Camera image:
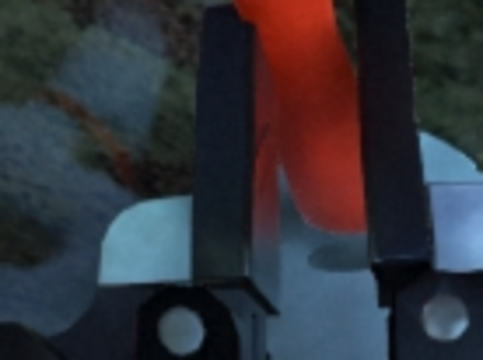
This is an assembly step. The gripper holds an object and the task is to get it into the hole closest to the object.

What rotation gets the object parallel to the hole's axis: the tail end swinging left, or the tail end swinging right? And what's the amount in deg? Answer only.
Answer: left, 1.4 degrees
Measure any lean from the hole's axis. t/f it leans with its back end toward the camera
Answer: false
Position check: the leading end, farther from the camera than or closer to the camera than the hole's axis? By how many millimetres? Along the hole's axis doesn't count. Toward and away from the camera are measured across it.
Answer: farther, 4.5 mm
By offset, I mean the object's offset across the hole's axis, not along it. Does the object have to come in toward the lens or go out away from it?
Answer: in
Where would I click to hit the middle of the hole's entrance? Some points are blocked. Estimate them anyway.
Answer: (362, 254)
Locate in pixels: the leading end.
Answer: (356, 229)
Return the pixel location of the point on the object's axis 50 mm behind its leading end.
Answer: (325, 130)
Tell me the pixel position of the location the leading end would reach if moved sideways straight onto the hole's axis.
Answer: (360, 249)
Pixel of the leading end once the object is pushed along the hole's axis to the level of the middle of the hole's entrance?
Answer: (358, 234)
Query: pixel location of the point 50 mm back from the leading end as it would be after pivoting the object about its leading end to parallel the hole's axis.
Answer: (322, 143)
